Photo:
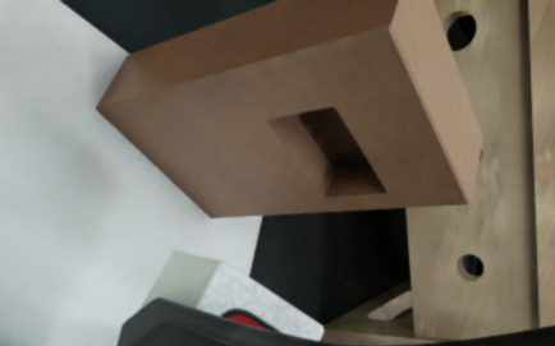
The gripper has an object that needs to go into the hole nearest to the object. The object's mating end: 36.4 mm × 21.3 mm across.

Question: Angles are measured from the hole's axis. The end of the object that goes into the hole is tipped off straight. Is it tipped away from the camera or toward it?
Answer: toward
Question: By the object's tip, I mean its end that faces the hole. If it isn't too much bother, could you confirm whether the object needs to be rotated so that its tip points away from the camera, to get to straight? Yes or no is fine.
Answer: Yes
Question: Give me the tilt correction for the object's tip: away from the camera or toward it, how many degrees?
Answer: Away from the camera, 12°
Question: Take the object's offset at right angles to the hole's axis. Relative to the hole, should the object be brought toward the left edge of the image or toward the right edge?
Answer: It should be brought toward the right edge.
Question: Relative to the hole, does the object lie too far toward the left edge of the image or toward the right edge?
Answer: It lies too far toward the left edge.
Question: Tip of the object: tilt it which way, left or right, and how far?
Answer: 7° to the left
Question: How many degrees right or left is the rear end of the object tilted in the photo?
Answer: 7° left.
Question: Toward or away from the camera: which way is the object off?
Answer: Toward the camera
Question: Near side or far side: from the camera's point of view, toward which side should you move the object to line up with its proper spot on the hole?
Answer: Far side
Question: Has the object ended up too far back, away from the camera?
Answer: No
